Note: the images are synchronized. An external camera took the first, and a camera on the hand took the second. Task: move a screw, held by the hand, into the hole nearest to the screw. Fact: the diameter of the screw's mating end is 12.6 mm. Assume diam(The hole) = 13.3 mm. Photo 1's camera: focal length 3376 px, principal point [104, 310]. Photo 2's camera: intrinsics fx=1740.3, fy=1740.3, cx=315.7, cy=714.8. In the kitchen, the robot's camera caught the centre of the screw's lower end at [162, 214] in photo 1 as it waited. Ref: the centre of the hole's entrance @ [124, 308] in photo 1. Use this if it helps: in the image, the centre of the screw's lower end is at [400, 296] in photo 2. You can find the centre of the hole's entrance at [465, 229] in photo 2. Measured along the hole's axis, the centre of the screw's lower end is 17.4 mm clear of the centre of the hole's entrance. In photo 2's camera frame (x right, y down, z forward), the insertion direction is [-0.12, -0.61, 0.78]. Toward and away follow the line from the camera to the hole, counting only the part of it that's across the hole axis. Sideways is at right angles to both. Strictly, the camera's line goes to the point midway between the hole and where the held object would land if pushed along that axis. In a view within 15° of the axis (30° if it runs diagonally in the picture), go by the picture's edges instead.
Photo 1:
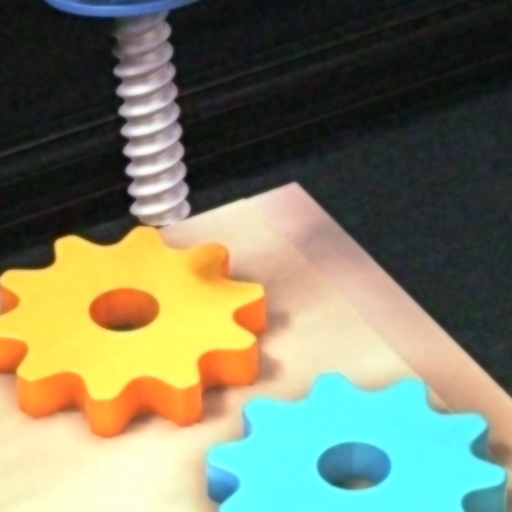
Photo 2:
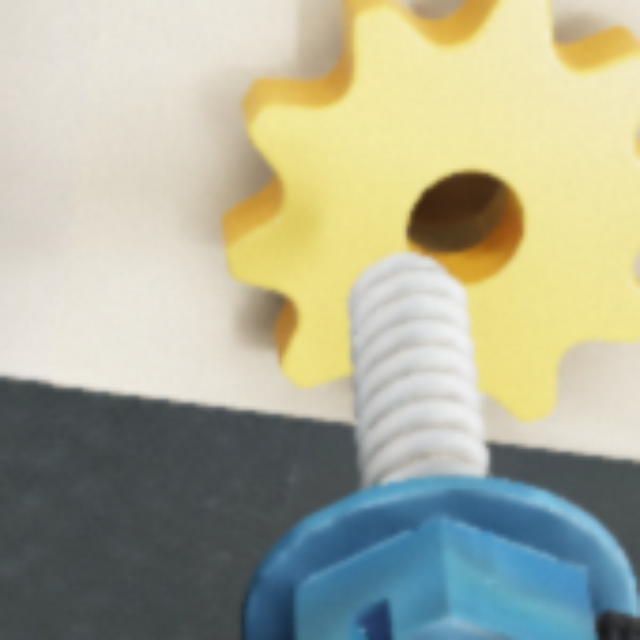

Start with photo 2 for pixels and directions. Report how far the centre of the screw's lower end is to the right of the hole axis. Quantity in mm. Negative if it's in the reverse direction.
-9.2
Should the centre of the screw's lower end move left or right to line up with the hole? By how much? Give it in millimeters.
right, 9.2 mm
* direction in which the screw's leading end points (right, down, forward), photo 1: [0.11, 0.89, 0.43]
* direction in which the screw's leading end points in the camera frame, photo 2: [-0.03, -0.76, 0.65]
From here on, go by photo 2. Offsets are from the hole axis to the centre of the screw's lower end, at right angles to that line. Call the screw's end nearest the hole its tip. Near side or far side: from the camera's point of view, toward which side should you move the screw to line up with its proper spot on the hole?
Far side
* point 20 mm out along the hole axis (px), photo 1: [119, 224]
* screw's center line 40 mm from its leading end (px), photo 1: [140, 15]
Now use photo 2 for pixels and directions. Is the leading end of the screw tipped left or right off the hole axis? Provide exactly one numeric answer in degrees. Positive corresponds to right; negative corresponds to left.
9
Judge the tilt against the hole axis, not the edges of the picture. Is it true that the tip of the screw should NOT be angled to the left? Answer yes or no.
no
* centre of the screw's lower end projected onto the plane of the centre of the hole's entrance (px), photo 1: [166, 287]
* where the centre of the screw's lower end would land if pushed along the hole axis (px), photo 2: [376, 230]
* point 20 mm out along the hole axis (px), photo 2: [501, 305]
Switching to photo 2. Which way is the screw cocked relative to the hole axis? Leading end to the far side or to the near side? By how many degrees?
near side, 9°
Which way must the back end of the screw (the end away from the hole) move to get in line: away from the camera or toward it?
Toward it
